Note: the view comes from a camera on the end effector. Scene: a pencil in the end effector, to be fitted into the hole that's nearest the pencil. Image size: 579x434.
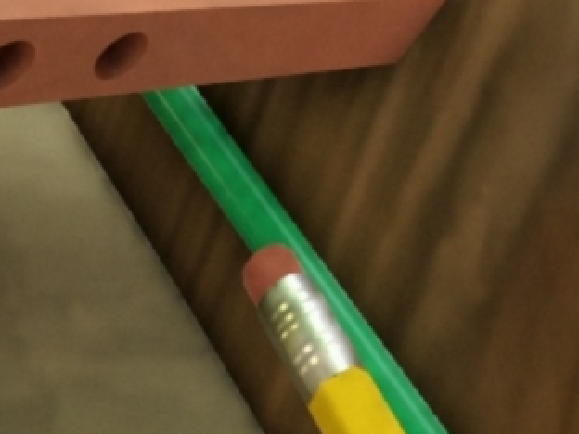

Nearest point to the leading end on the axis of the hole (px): (261, 262)
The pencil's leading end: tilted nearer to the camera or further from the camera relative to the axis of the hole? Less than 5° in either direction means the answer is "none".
Further
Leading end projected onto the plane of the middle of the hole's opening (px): (123, 54)
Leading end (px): (264, 260)
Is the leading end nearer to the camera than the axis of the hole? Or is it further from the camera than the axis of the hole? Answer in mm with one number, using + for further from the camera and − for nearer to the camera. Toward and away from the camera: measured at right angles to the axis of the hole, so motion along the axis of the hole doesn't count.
0
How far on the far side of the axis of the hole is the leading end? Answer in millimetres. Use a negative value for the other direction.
0
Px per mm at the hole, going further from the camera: 4.0
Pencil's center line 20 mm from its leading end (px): (345, 402)
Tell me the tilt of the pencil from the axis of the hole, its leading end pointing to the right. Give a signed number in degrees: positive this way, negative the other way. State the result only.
+3.6
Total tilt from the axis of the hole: 15.4°
